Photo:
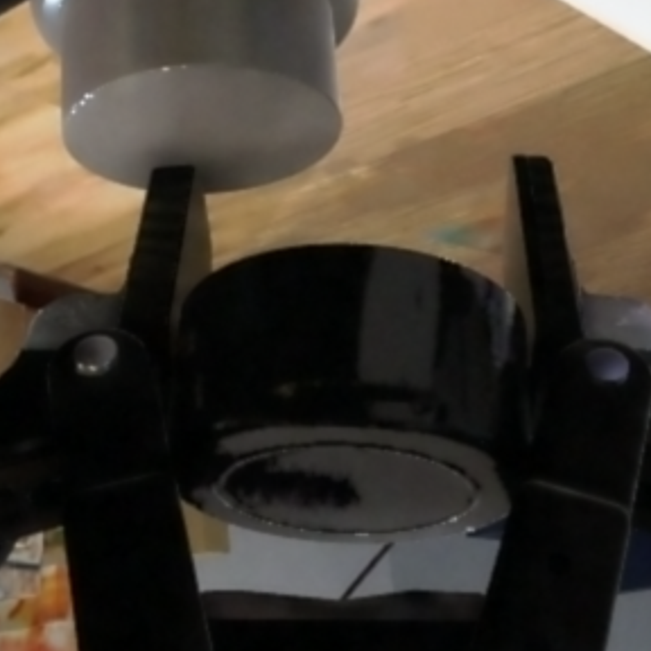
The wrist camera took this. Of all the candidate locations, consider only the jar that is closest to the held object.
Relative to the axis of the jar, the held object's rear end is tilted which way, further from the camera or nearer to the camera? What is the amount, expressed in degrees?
Nearer, 10 degrees
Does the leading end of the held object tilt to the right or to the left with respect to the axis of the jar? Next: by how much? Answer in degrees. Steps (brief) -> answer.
Leading end at (352, 331)
20 mm back along its center line: (346, 479)
If it were straight, that would be at (368, 486)
The difference has a component of 22.4 px to the left
At about 8.17 px/mm, that's 22.4 / 8.17 = 2.7 mm
Its rear end leans asin(2.7 / 20) = 8° that way, so its leading end points to the right
Final answer: Right, 8 degrees
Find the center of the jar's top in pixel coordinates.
(205, 137)
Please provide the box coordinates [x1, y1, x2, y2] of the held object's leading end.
[181, 241, 524, 401]
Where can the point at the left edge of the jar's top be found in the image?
(62, 147)
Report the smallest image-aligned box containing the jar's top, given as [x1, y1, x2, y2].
[60, 66, 343, 194]
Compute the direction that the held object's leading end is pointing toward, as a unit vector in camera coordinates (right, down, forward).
[0.03, -0.84, 0.54]
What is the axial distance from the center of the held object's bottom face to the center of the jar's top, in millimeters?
29.8 mm
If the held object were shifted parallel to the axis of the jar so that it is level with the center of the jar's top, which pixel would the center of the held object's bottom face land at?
(332, 128)
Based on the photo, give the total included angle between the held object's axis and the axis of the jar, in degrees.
13 degrees
